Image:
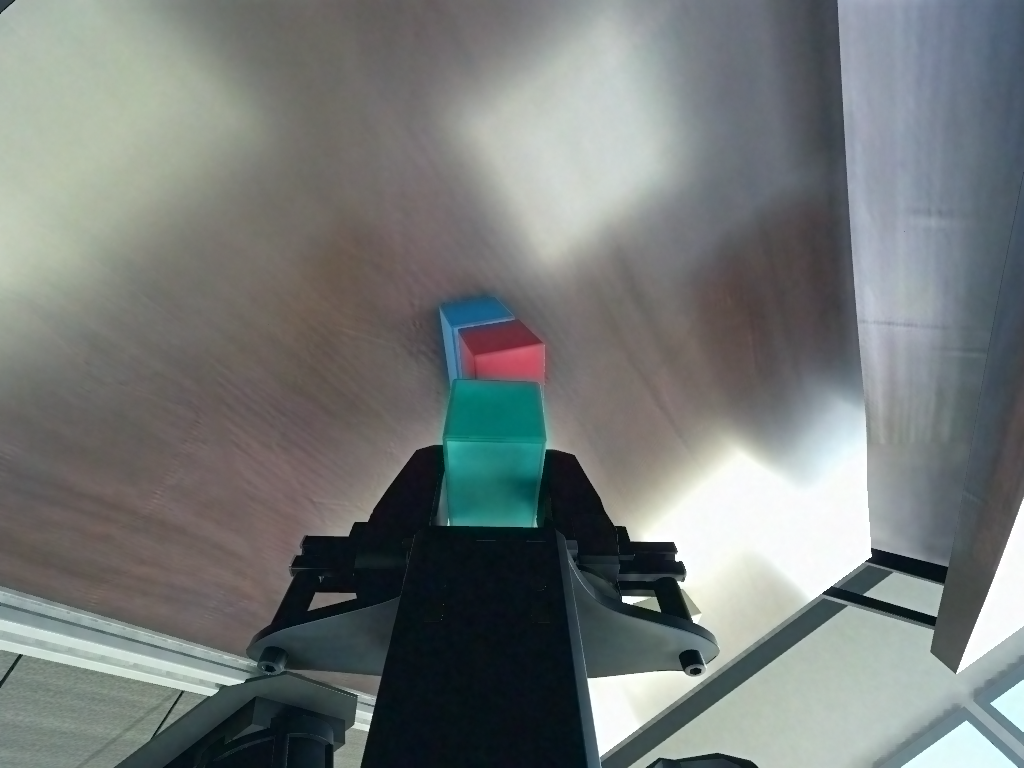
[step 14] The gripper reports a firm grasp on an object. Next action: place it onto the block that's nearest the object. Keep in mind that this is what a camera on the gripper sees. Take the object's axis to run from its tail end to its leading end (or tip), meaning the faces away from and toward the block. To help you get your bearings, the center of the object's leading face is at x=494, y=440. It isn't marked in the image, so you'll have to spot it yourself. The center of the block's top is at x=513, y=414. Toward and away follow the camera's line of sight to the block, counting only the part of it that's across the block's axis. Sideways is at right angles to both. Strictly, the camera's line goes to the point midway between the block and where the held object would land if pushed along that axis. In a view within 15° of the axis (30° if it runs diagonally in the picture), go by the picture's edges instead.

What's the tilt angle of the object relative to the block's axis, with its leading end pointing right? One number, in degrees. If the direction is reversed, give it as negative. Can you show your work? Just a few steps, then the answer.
Leading end at x=494, y=440
20 mm back along its center line: x=493, y=484
If it were straight, that would be at x=512, y=475
The difference has a component of 21.3 px left
At about 2.99 px/mm, that's 21.3 / 2.99 = 7.1 mm
Its tail end leans asin(7.1 / 20) = 21° that way, so its leading end points right
Final answer: 21

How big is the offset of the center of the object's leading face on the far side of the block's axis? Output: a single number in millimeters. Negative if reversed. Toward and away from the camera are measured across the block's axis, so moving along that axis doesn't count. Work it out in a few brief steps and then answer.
Leading end at x=494, y=440, block at x=513, y=414
Gap along the axis ≈ 14.6 mm
Pushed straight on, it lands at x=483, y=419
Its miss has a component of 10.1 px toward the camera
Scale that way ≈ 1.93 px/mm
Offset = 10.1 / 1.93 = 5.2 mm
Final answer: -5.2

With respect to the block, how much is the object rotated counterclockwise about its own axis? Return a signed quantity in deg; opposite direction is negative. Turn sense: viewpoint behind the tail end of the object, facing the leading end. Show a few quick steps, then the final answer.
Across its leading end, its midline runs from x=455, y=439 to x=533, y=441
Matched to the block, that would run from x=455, y=440 to x=533, y=440
So it's rolled about 2° clockwise
Final answer: -2

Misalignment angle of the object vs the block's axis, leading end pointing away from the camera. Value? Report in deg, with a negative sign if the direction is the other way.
-1
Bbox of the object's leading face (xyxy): [451, 376, 540, 491]
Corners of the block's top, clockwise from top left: x=474, y=355, x=547, y=342, x=543, y=462, x=482, y=477
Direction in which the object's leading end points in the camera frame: [-0.01, -0.63, 0.78]
